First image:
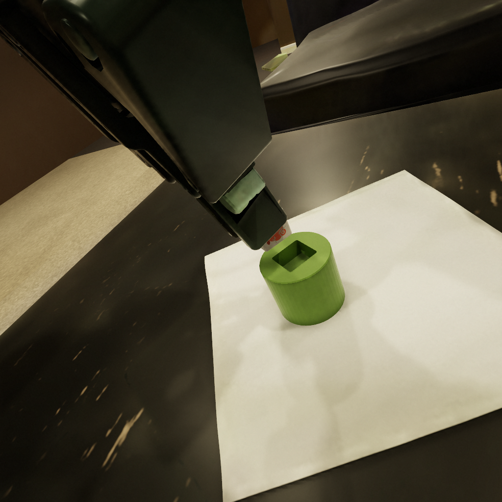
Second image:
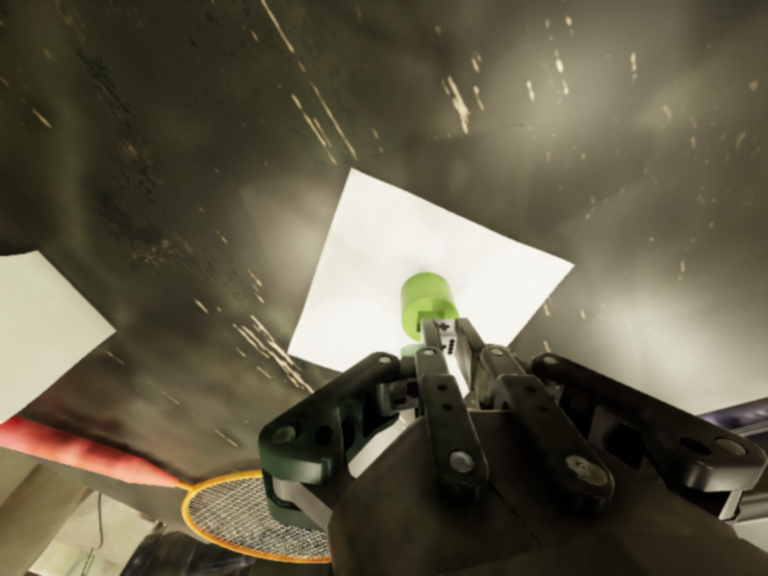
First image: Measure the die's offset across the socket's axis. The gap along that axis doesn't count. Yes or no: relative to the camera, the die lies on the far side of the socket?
Yes
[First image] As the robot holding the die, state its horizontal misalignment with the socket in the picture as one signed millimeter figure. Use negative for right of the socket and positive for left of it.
+6.8 mm
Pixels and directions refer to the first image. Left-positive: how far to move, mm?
-6.8 mm
